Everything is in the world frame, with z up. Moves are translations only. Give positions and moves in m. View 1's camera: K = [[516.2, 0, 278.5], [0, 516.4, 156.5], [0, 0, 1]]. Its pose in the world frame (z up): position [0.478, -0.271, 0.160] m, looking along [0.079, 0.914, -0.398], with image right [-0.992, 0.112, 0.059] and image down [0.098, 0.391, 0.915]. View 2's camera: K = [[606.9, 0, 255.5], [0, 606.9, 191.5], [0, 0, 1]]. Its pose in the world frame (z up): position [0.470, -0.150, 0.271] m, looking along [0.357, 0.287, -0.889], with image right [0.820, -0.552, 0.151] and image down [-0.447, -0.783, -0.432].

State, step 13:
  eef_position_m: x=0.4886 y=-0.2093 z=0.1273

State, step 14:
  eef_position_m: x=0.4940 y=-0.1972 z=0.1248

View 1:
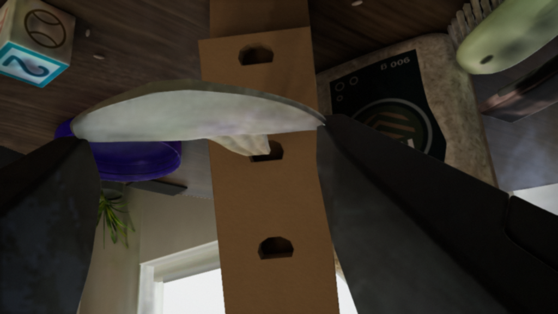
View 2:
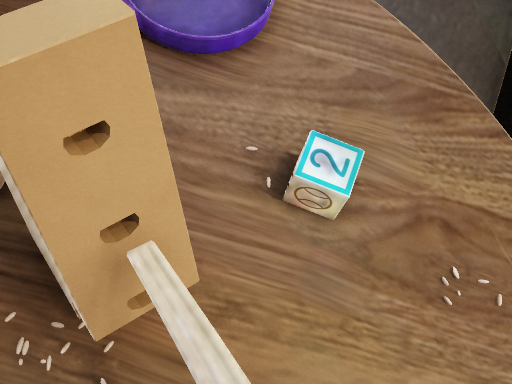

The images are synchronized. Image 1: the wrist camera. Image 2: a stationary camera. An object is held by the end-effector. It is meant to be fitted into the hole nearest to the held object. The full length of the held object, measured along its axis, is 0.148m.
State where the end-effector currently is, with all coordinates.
x=0.4940 y=-0.1972 z=0.1248

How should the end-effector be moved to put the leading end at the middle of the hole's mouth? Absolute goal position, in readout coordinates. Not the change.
x=0.4923 y=-0.1860 z=0.1197

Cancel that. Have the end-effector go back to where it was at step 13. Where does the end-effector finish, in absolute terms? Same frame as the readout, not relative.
x=0.4886 y=-0.2093 z=0.1273
